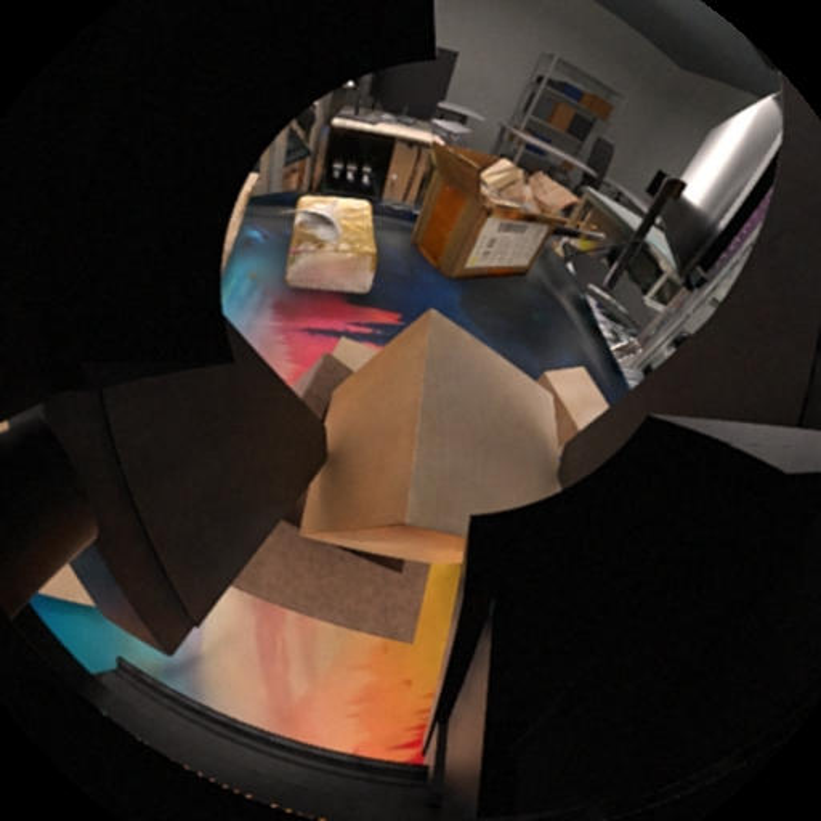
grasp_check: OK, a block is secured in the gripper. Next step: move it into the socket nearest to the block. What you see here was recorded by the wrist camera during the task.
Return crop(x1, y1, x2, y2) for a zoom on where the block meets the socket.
crop(120, 250, 570, 700)
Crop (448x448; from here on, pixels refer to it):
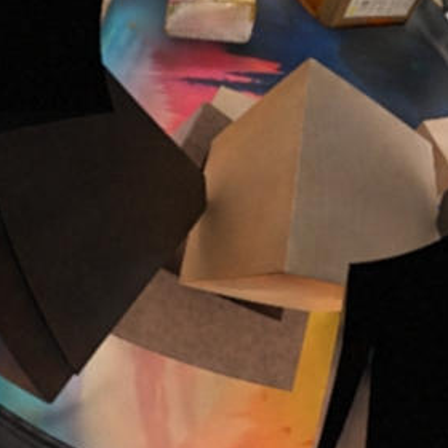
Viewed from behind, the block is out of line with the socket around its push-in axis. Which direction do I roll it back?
Clockwise
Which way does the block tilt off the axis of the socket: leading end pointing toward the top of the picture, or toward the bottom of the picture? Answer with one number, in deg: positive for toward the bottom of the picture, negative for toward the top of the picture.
0
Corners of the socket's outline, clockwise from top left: (211, 145), (307, 211), (280, 322), (157, 266)
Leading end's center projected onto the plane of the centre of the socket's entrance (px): (244, 235)
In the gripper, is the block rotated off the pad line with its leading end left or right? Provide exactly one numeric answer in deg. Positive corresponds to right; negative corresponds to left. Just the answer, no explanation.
-40
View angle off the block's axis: 35 degrees
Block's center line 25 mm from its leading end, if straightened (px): (306, 215)
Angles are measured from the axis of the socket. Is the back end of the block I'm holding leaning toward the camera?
Yes.
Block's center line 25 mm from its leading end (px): (303, 216)
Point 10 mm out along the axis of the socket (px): (258, 230)
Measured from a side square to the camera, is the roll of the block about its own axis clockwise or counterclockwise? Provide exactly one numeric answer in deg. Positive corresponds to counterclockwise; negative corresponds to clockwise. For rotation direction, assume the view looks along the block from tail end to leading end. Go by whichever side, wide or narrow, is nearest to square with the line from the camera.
-32
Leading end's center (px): (262, 230)
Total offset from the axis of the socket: 0.0002 m
